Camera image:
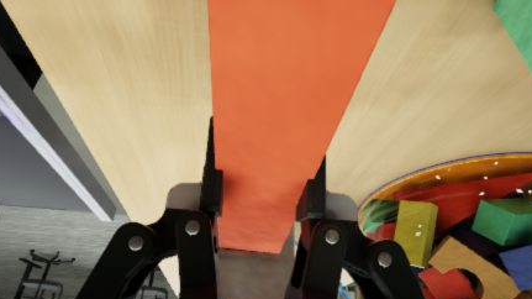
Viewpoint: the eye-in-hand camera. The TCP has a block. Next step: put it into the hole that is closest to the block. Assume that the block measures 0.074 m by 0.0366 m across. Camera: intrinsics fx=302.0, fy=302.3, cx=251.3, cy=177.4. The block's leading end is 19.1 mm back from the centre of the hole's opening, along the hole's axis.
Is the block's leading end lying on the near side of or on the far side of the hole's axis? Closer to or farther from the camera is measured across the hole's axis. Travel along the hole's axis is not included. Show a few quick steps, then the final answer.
Leading end at (254, 196), hole at (253, 200)
Gap along the axis ≈ 19.1 mm
Pushed straight in, it lands at (252, 208)
Its miss has a component of 7.6 px to the near side
Scale that way ≈ 1.26 px/mm
Offset = 7.6 / 1.26 = 6.0 mm
Answer: Near side
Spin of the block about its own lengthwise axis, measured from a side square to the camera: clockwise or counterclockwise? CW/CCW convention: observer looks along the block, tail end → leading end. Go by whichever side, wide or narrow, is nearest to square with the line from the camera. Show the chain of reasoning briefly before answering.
Across its leading end, its midline runs from (226, 193) to (281, 199)
Square to the camera, that would run from (226, 191) to (281, 201)
So it's rolled about 4° counterclockwise
Answer: Counterclockwise
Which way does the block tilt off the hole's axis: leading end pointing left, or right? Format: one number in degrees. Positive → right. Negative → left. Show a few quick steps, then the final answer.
Leading end at (254, 196)
50 mm back along its center line: (262, 149)
If it were straight, that would be at (261, 154)
The difference has a component of 0.3 px right
At about 1.92 px/mm, that's 0.3 / 1.92 = 0.2 mm
Its tail end leans asin(0.2 / 50) = 0° that way
Answer: 0
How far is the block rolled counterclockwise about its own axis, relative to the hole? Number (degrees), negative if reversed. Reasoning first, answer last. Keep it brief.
Across its leading end, its midline runs from (226, 193) to (281, 199)
Matched to the hole, that would run from (226, 193) to (281, 198)
So it's rolled about 1° clockwise
Answer: -1
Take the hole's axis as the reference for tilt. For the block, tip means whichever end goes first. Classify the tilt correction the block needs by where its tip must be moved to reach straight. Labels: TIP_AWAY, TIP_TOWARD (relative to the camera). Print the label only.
TIP_AWAY
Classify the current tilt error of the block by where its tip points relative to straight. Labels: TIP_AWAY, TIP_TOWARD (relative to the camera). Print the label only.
TIP_TOWARD
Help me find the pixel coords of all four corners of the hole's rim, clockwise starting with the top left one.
(232, 155), (280, 159), (277, 253), (221, 249)
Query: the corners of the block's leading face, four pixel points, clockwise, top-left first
(233, 149), (283, 155), (279, 253), (218, 247)
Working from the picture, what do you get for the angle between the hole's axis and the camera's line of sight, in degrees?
25°
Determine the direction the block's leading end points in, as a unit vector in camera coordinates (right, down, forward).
[-0.08, 0.54, 0.84]
